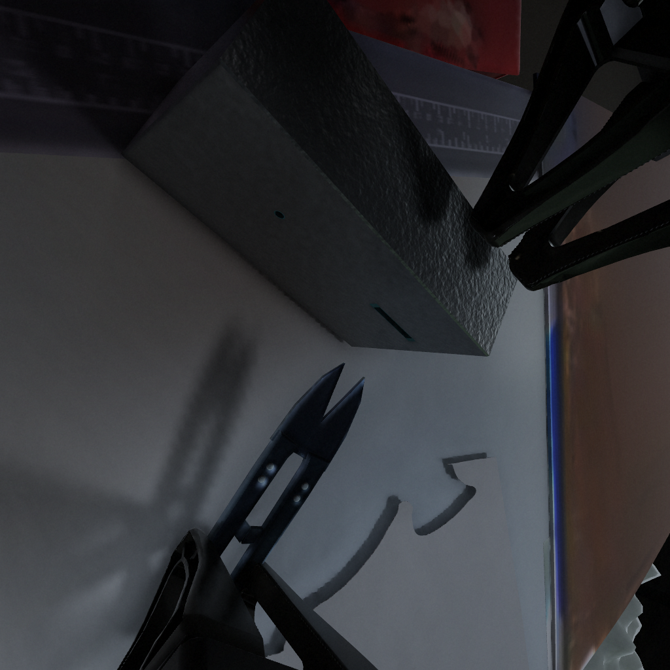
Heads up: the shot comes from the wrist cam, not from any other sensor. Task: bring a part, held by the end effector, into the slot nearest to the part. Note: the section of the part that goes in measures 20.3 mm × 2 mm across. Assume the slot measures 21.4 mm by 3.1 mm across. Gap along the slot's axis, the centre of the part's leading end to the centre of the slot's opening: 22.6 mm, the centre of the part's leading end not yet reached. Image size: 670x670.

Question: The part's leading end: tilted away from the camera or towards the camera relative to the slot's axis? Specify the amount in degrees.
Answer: Towards, 12°
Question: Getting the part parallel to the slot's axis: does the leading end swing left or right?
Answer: Left
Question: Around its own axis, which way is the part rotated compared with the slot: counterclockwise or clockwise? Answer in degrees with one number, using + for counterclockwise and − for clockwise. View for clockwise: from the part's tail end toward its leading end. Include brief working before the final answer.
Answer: Across its leading end, its midline runs from (342, 361) to (365, 378)
Matched to the slot, that would run from (344, 362) to (363, 377)
So it's rolled about 13° counterclockwise
=> 13
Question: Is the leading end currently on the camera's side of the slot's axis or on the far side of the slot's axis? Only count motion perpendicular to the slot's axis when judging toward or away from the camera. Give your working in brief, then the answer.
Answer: Leading end at (354, 370), slot at (393, 323)
Gap along the axis ≈ 22.6 mm
Pushed straight in, it lands at (378, 318)
Its miss has a component of 1.6 px away from the camera
Scale that way ≈ 1.03 px/mm
Offset = 1.6 / 1.03 = 1.6 mm
=> Far side
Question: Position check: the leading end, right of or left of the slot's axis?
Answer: Left
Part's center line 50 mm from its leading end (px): (276, 488)
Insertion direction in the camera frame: [0.43, -0.85, 0.32]
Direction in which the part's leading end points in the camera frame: [0.55, -0.83, 0.11]
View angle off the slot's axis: 67°
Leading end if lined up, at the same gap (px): (369, 375)
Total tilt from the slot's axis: 14°
